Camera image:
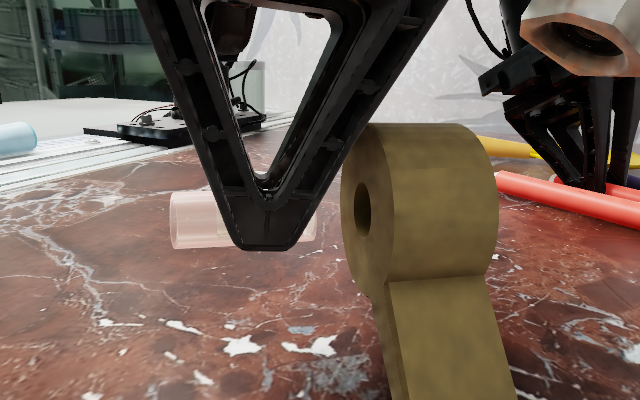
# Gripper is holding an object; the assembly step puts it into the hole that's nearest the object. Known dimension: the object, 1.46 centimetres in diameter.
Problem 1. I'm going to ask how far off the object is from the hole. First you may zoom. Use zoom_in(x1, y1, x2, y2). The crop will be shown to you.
zoom_in(70, 50, 420, 400)
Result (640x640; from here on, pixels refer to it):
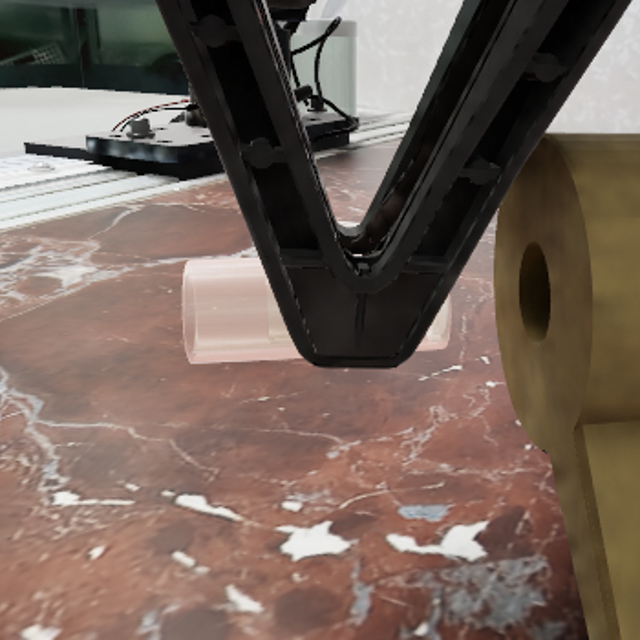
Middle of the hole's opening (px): (533, 293)
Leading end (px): (442, 301)
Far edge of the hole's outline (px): (518, 293)
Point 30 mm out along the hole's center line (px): (328, 301)
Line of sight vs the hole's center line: 72 degrees
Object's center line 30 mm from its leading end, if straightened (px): (231, 309)
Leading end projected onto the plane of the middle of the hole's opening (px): (528, 297)
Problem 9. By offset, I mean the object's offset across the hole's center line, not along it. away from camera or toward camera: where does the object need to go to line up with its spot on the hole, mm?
toward camera, 2.9 mm
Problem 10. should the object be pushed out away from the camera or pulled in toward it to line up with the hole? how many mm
pulled in toward the camera, 2.9 mm
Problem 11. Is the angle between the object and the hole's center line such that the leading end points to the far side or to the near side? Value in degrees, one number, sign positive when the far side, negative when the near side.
-1
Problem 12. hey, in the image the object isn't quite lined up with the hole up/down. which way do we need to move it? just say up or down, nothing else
up
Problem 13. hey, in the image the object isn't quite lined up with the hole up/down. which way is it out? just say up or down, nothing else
down
